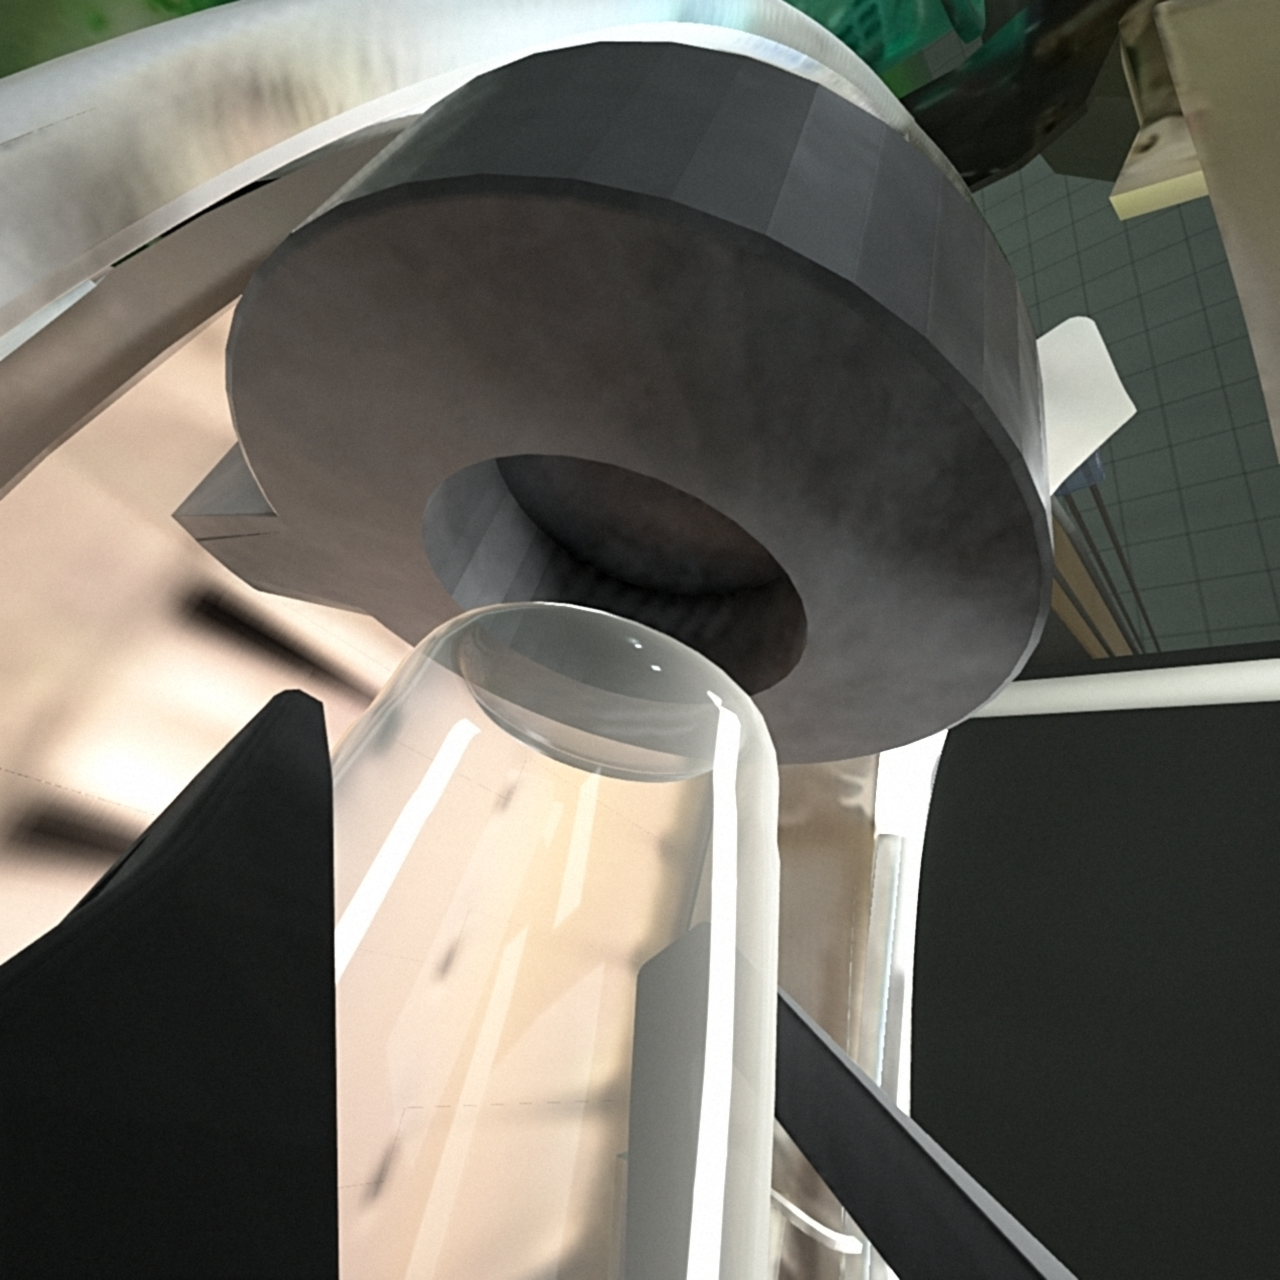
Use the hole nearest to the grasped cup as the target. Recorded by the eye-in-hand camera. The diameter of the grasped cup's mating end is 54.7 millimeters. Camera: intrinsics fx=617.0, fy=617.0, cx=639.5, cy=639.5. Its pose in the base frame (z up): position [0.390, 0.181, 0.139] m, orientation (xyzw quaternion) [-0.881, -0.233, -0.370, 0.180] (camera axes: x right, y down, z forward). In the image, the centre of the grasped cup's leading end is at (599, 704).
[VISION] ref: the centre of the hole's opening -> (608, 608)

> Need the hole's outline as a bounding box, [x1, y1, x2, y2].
[421, 453, 807, 703]
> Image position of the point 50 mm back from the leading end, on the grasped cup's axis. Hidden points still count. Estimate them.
(442, 1164)
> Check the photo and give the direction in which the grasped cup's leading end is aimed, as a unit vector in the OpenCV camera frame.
[0.25, -0.79, 0.56]
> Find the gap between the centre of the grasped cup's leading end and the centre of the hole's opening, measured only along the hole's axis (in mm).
14.9 mm
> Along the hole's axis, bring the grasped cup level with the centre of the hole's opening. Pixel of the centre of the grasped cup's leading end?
(630, 617)
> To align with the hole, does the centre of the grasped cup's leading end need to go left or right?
left
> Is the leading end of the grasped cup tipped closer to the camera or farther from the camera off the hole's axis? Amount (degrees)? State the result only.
farther, 5°
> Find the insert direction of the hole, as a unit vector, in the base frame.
[0.00, 1.00, 0.00]
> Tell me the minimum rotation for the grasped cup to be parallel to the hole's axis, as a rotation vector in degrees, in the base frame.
[4, 0, 2]
